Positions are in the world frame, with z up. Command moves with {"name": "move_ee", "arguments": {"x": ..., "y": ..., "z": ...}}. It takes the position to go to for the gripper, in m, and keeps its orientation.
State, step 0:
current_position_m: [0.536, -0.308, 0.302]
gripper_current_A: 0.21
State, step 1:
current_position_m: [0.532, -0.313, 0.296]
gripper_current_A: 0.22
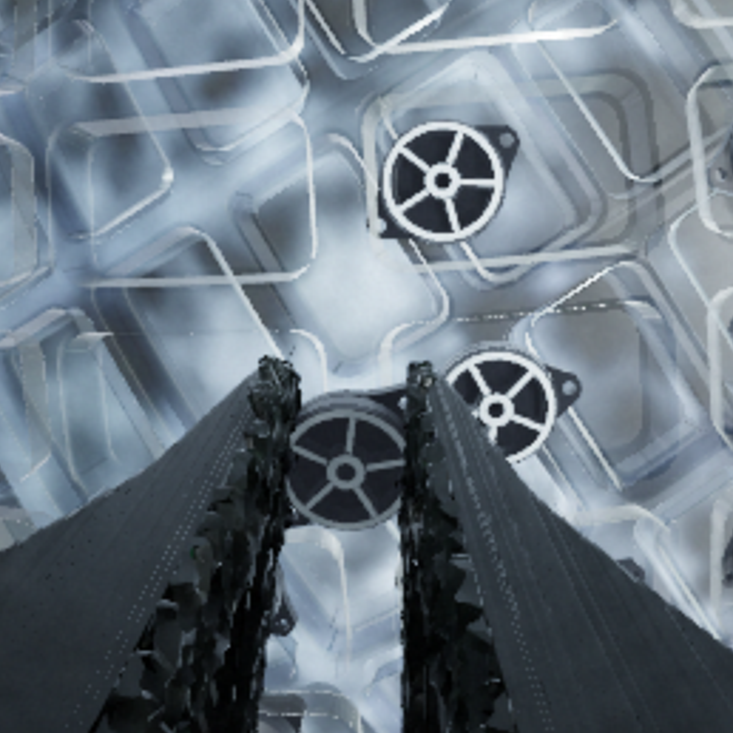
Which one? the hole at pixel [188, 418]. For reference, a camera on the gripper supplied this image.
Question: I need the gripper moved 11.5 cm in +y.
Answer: {"name": "move_ee", "arguments": {"x": 0.532, "y": -0.198, "z": 0.296}}
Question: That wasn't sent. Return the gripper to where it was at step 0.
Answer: {"name": "move_ee", "arguments": {"x": 0.536, "y": -0.308, "z": 0.302}}
